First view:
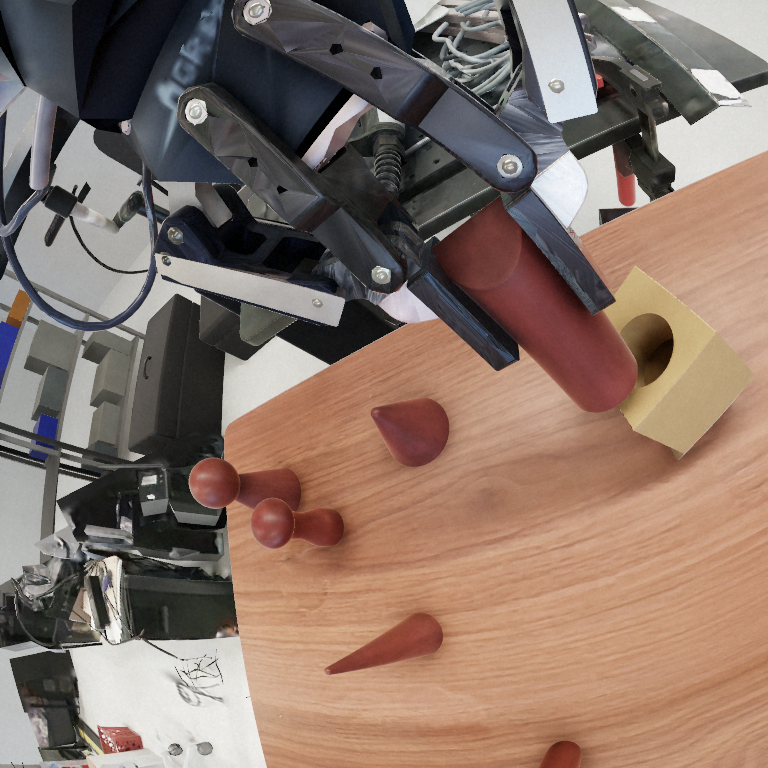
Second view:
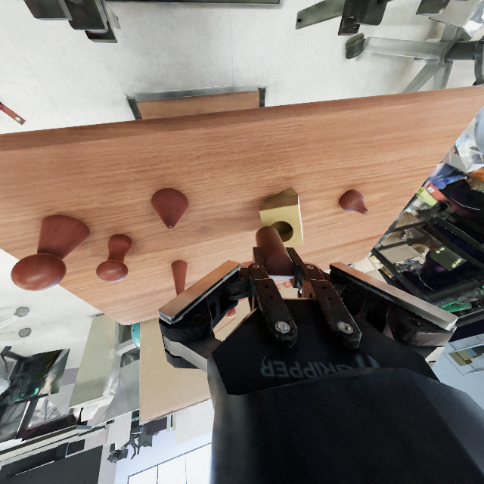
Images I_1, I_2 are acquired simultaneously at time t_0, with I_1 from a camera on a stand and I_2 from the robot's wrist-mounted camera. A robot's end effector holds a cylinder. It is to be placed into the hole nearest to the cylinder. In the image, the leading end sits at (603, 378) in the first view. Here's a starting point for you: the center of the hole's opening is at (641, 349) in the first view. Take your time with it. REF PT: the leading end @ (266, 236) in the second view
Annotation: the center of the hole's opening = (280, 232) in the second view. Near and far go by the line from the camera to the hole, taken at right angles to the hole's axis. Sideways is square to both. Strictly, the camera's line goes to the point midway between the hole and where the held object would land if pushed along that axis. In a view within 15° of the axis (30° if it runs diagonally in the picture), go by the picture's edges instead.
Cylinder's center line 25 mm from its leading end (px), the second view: (270, 246)
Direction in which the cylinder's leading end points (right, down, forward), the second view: [0.00, -0.43, 0.90]

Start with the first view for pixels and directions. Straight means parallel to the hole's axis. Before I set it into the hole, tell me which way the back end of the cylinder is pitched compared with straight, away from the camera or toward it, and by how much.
Toward the camera by 4°

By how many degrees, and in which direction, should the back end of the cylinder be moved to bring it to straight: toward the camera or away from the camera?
4°, away from the camera
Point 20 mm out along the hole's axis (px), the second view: (279, 240)
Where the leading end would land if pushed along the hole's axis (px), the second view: (267, 234)

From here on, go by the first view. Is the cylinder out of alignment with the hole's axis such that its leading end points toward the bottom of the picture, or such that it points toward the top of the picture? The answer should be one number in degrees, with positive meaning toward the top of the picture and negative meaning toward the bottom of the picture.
-16

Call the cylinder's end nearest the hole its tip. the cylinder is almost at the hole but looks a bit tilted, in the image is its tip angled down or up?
its tip is angled down.
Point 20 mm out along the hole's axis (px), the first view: (607, 327)
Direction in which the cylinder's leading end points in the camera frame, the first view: [0.75, 0.51, 0.43]
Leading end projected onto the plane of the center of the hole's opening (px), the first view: (615, 384)
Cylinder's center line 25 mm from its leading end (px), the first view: (570, 336)

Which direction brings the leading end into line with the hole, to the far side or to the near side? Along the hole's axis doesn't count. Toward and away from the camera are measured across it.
Near side

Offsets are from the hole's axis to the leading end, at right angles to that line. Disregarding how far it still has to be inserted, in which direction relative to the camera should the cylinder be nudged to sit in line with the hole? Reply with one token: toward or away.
toward

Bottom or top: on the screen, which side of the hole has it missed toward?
bottom

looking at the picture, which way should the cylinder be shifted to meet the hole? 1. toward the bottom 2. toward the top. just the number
2

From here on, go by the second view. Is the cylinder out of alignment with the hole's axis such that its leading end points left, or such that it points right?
Left

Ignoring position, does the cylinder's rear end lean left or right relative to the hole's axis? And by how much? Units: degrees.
15° right
